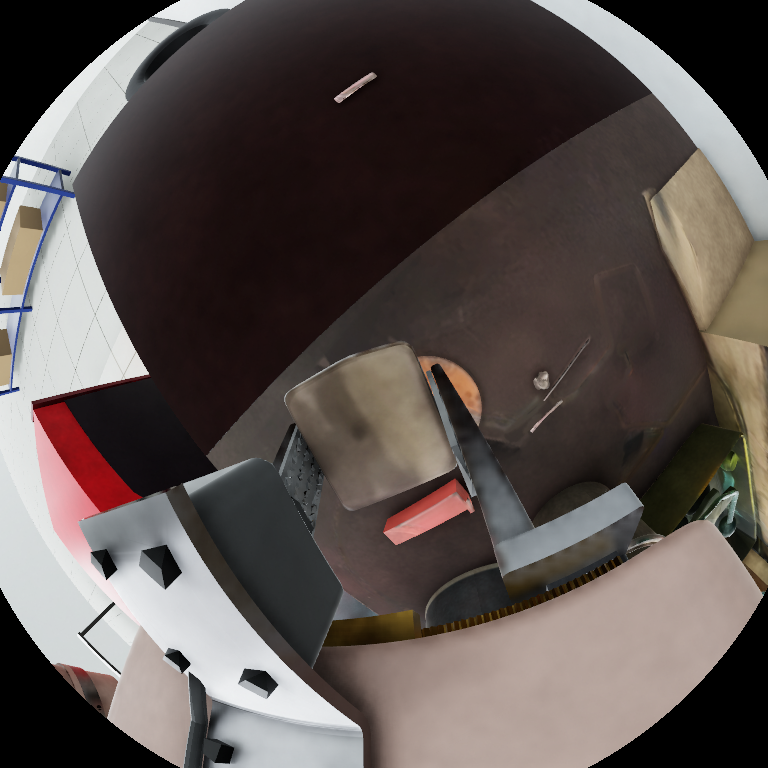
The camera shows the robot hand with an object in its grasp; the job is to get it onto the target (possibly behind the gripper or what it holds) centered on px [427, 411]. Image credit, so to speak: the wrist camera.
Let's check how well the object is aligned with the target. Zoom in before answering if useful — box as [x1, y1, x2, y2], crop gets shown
[300, 220, 640, 560]
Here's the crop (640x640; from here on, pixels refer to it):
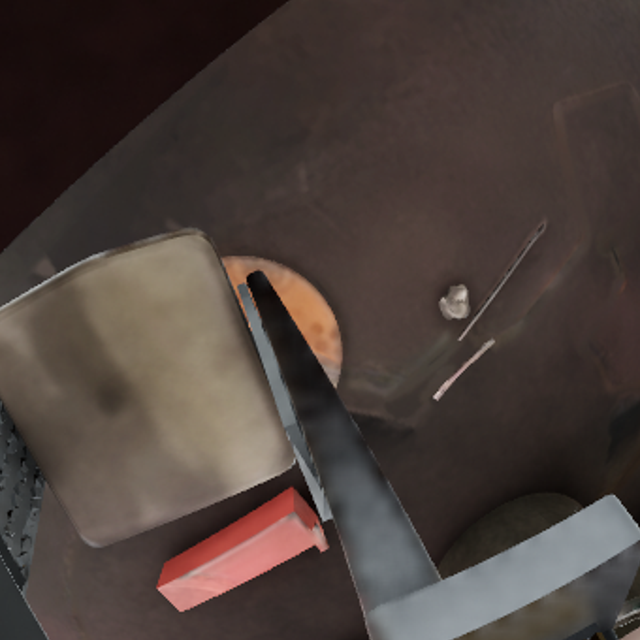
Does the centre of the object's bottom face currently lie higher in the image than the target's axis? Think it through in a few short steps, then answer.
Leading end at [138, 382], target at [239, 359]
Gap along the axis ≈ 113.9 mm
Pushed straight on, it lands at [177, 302]
Its miss has a component of 56.0 px toward the top of the picture
Scale that way ≈ 2.24 px/mm
Offset = 56.0 / 2.24 = 25.0 mm
=> Yes
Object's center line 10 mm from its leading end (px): [132, 396]
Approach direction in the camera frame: [0.11, -0.18, 0.98]
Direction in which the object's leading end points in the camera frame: [0.11, -0.18, 0.98]
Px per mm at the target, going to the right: 2.3
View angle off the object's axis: 20°
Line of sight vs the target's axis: 15°
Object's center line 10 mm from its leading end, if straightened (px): [132, 396]
